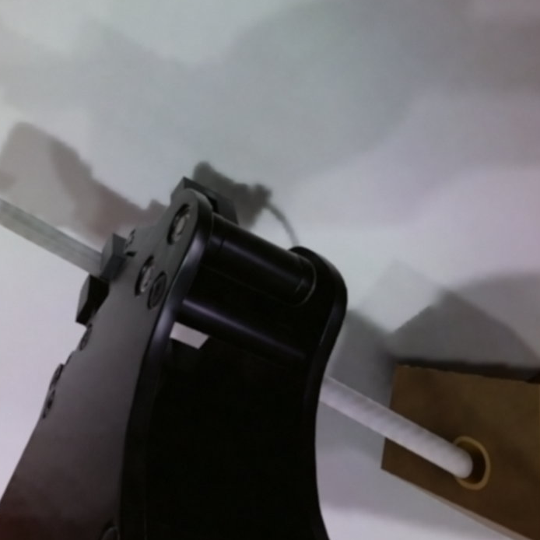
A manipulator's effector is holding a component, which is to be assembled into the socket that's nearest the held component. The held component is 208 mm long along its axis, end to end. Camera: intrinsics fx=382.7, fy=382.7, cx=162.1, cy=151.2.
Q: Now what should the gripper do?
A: Move the component 1.5 mm up in the image and 1.7 mm toward the camera. Then push it straight in.

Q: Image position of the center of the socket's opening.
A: [468, 461]

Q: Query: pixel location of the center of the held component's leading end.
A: [461, 463]

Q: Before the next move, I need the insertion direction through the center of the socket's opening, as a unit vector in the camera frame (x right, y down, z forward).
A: [0.87, 0.48, 0.02]

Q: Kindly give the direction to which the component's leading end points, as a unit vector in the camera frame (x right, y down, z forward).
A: [0.88, 0.48, 0.01]

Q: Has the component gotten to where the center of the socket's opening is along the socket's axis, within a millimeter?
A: yes

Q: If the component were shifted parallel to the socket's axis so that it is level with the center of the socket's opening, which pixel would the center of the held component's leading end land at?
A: [462, 464]

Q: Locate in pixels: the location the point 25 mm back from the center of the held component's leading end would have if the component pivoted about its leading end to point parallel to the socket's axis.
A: [394, 426]
